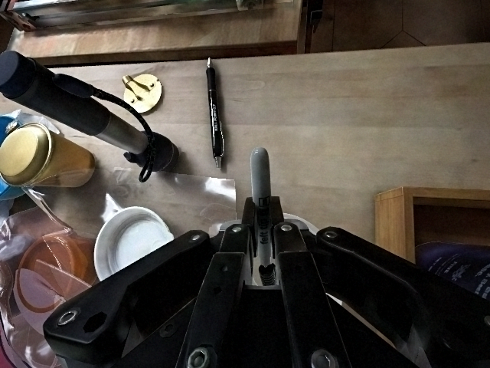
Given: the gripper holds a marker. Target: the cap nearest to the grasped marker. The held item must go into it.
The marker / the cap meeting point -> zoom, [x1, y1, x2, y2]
[210, 200, 310, 300]
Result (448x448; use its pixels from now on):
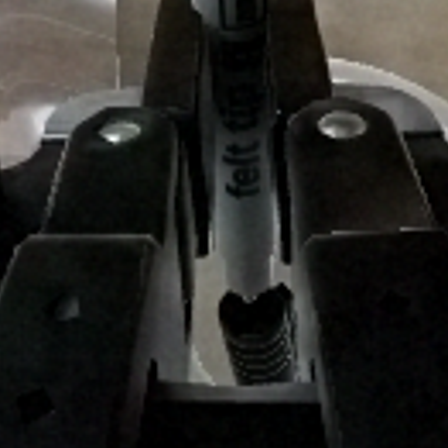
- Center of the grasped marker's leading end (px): [249, 298]
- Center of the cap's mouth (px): [250, 308]
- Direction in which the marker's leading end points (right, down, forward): [0.09, 0.83, 0.56]
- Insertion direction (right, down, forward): [0.19, 0.83, 0.53]
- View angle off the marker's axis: 34.3 degrees
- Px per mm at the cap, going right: 5.4
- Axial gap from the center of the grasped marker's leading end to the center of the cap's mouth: 3 mm
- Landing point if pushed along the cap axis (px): [251, 307]
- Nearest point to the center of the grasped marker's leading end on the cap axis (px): [248, 298]
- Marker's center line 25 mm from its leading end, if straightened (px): [228, 205]
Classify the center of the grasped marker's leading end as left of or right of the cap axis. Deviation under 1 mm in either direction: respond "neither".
neither
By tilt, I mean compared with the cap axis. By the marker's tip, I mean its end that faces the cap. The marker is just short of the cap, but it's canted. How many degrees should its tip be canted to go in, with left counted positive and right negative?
-5.7°
